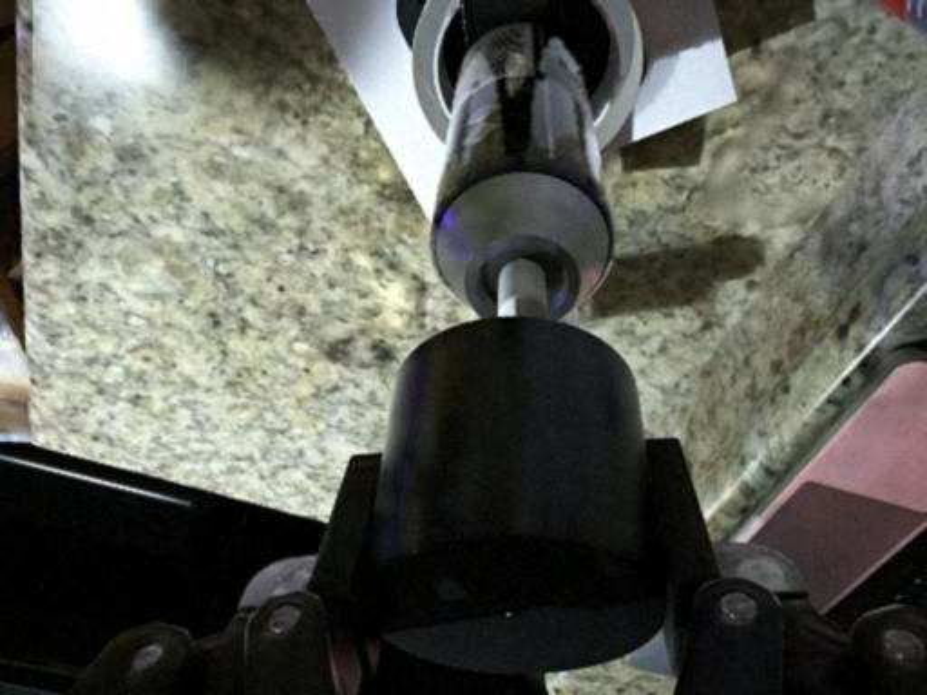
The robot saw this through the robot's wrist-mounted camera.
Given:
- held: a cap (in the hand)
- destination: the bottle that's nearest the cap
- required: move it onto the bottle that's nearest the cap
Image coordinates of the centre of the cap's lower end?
[513, 404]
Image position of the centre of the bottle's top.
[522, 317]
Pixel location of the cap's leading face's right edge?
[637, 404]
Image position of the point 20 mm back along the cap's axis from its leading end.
[513, 484]
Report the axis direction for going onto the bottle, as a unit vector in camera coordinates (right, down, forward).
[0.06, -0.63, 0.78]
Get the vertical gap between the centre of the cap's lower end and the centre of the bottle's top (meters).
0.031
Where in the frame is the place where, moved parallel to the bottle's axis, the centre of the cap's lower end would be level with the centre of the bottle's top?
[514, 316]
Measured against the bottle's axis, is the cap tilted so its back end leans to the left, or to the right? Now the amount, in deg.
0.3° right
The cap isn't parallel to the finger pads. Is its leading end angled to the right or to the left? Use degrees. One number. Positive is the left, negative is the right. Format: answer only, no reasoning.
-0.7
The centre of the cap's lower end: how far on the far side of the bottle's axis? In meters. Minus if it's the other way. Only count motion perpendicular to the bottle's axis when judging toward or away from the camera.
0.000
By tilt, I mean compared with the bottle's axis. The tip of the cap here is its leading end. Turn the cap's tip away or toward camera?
away
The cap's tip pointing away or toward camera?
toward
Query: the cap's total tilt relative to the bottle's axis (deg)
6.7
